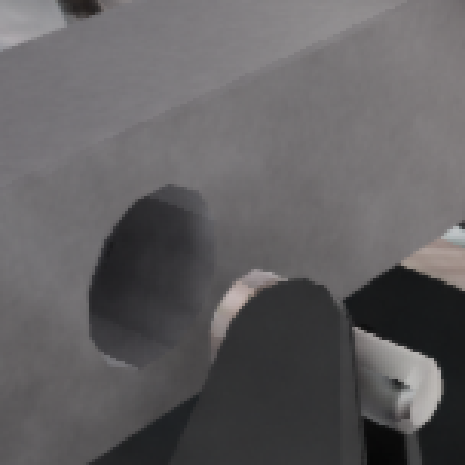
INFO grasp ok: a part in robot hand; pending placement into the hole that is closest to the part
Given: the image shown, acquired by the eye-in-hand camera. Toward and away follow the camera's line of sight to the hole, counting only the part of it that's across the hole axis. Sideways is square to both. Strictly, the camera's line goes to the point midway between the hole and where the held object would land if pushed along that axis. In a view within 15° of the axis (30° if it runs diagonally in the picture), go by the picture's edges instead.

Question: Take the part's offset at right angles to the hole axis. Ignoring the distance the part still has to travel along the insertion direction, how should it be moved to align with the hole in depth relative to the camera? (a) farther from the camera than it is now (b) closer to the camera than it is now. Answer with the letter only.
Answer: b

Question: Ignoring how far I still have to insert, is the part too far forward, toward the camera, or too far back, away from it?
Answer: It's too far back.

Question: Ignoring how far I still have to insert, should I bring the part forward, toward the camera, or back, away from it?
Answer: I should bring it forward.
